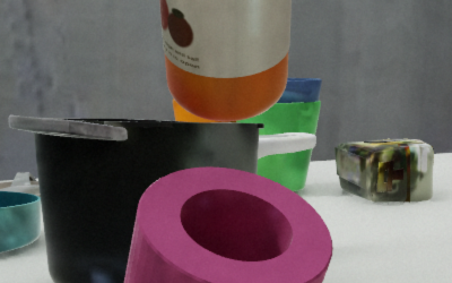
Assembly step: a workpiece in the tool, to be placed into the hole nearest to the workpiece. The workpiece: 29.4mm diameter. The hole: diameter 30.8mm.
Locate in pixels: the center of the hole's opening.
[237, 223]
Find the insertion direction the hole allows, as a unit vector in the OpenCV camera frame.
[-0.22, 0.78, 0.59]
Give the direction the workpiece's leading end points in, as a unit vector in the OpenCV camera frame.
[0.01, 0.73, 0.69]
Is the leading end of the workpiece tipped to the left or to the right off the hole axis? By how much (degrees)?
12.2° right
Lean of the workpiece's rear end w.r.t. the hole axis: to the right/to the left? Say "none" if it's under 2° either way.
Left
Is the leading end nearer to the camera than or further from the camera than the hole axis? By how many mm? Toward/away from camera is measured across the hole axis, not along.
3.0 mm further
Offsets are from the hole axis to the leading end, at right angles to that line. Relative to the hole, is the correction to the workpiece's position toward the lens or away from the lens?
Toward the lens
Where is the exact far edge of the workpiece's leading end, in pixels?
[234, 68]
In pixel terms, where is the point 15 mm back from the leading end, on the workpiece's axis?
[226, 42]
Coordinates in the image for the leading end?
[227, 96]
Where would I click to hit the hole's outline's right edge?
[292, 238]
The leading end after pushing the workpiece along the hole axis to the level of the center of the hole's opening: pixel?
[200, 207]
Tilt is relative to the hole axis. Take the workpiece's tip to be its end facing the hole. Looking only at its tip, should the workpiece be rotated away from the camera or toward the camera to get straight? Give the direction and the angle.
Toward the camera, 8.1°
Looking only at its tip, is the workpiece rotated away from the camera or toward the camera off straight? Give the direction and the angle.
Away from the camera, 8.1°
